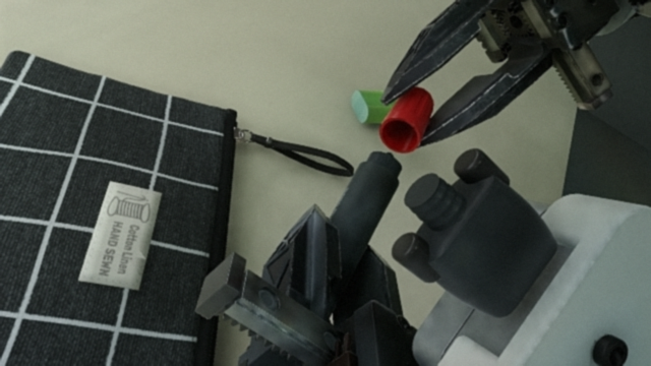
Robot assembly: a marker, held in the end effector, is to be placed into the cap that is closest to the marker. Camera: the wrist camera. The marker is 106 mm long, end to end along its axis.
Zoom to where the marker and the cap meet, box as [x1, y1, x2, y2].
[300, 110, 470, 280]
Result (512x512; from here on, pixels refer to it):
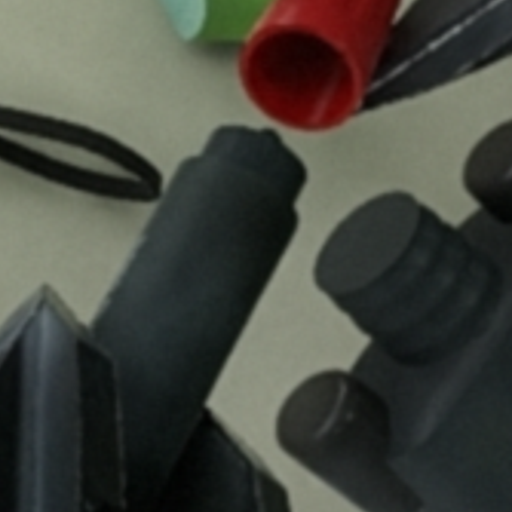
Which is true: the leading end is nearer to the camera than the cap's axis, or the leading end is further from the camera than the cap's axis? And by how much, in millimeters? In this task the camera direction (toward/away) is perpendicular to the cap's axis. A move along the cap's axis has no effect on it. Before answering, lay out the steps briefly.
Leading end at [272, 131], cap at [299, 78]
Gap along the axis ≈ 12.8 mm
Pushed straight in, it lands at [298, 81]
Its miss has a component of 3.7 px further from the camera
Scale that way ≈ 5.33 px/mm
Offset = 3.7 / 5.33 = 0.7 mm
Answer: further, 0.7 mm
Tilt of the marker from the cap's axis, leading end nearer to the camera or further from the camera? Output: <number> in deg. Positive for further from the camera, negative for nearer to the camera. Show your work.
Leading end at [272, 131]
30 mm back along its center line: [181, 301]
If it were straight, that would be at [203, 263]
The difference has a component of 53.6 px further from the camera
At about 5.15 px/mm, that's 53.6 / 5.15 = 10.4 mm
Its rear end leans asin(10.4 / 30) = 20° that way, so its leading end points nearer to the camera
Answer: -20
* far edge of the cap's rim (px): [279, 116]
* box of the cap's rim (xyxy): [246, 31, 354, 123]
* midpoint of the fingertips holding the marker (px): [120, 347]
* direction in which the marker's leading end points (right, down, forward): [0.47, -0.79, 0.39]
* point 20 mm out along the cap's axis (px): [258, 156]
